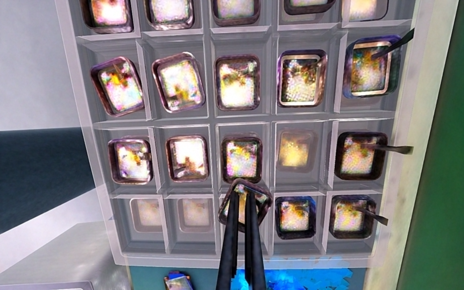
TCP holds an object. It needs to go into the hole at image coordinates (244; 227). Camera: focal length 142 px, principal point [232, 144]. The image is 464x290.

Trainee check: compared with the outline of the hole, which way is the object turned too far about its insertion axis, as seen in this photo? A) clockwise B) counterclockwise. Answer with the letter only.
A
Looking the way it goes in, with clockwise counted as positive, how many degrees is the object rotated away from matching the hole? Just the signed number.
+25.8
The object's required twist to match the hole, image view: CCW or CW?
CCW
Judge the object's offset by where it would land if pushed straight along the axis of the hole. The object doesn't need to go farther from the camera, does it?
Yes, it does.
